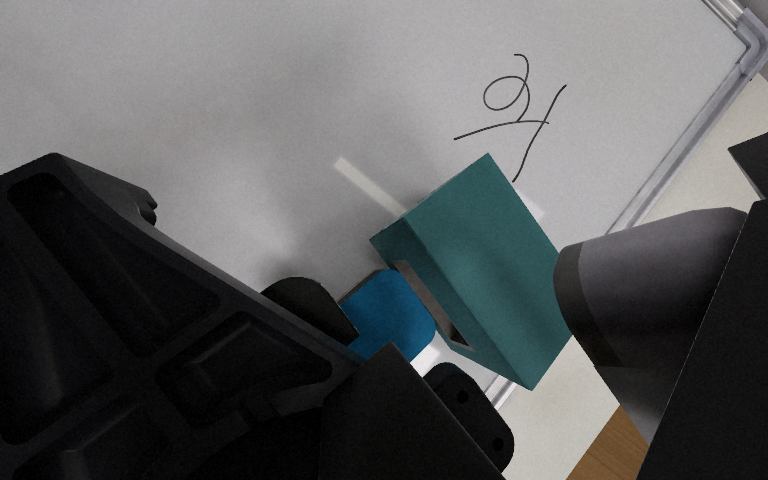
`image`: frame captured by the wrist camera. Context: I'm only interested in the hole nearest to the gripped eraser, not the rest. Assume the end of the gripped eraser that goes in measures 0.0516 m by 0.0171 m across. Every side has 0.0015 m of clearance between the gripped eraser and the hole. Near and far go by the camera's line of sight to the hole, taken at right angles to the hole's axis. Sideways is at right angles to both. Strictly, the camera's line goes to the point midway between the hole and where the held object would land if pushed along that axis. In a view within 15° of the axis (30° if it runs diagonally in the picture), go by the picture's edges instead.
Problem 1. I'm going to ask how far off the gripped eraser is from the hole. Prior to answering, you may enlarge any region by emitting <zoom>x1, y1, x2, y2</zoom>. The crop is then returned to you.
<zoom>320, 210, 520, 410</zoom>
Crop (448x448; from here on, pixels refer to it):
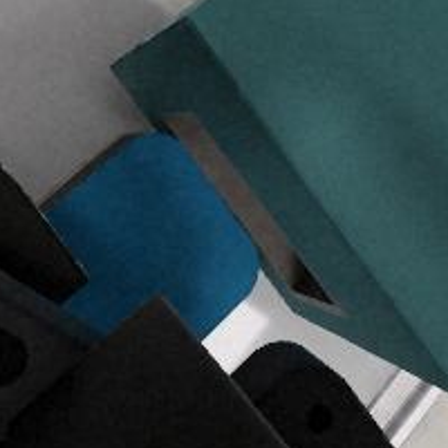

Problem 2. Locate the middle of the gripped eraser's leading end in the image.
(207, 190)

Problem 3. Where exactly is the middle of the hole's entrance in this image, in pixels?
(247, 211)

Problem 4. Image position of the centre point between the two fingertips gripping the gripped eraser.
(20, 350)

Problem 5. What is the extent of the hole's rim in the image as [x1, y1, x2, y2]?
[166, 122, 332, 305]

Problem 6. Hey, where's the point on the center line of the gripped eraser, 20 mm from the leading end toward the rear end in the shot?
(151, 240)

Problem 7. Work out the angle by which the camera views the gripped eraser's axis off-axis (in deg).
73

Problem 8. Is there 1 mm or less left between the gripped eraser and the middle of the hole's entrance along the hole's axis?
Yes

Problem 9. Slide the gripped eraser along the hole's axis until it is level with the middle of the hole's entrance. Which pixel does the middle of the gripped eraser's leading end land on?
(207, 190)

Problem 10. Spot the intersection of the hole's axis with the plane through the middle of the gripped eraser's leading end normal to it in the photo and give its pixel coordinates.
(247, 211)

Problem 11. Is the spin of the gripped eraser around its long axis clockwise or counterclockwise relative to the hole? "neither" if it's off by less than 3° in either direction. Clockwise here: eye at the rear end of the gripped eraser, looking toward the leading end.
neither

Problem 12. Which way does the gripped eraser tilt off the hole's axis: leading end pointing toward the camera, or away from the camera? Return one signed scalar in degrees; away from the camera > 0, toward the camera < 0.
1

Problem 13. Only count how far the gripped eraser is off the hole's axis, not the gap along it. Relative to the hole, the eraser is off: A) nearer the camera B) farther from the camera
B

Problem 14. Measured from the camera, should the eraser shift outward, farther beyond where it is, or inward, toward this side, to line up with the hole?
Inward
